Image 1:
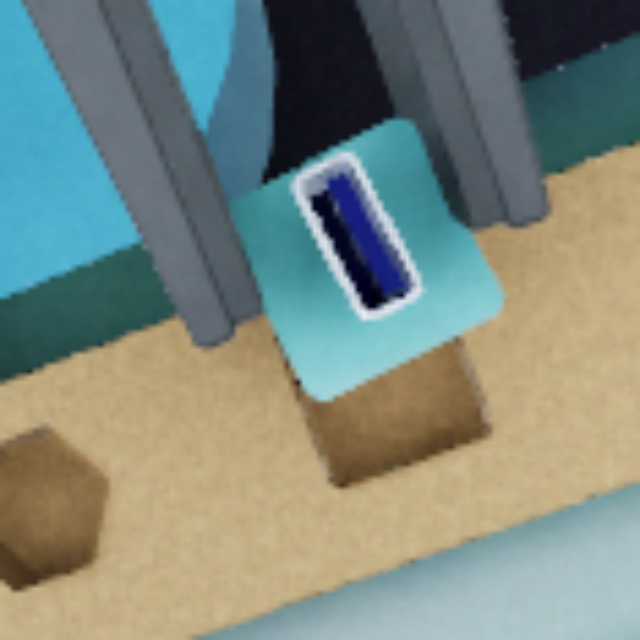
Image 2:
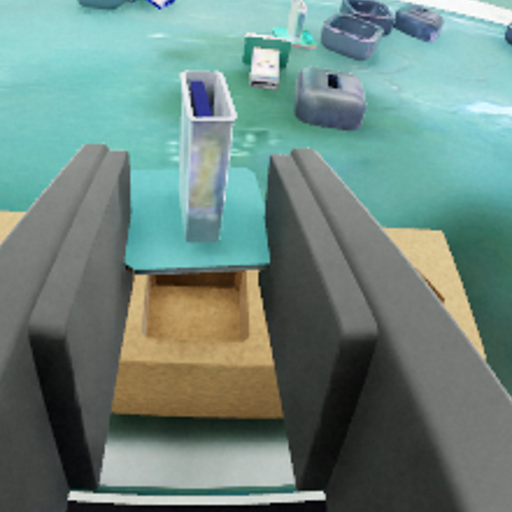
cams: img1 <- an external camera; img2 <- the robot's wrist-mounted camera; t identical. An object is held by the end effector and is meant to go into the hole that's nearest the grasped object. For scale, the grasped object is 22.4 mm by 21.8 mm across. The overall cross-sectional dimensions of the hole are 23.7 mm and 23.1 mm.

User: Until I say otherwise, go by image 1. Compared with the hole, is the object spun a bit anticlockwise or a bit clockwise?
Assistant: anticlockwise
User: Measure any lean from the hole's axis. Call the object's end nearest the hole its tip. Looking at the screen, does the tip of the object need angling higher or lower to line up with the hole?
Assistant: Lower
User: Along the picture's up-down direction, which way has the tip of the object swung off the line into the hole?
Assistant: Upward
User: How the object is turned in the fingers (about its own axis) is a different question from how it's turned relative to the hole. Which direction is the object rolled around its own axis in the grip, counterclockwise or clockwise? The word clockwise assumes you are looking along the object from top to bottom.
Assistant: counterclockwise
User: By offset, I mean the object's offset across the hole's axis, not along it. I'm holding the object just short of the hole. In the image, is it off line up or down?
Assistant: up
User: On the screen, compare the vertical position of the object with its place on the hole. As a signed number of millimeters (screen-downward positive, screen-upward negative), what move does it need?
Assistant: +10.2 mm
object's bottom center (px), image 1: (360, 261)
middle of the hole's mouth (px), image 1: (382, 378)
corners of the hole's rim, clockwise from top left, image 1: (269, 326), (433, 264), (499, 432), (331, 493)
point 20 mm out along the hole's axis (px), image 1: (382, 368)
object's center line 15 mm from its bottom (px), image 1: (360, 245)
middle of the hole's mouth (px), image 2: (196, 294)
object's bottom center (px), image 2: (195, 224)
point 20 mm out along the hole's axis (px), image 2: (201, 234)
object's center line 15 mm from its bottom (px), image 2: (200, 144)
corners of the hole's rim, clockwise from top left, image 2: (148, 251), (245, 255), (250, 341), (140, 338)
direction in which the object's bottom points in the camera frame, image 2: [-0.05, 0.71, 0.70]
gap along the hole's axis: 34.1 mm
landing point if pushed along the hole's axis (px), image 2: (188, 333)
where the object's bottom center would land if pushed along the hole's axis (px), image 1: (365, 302)
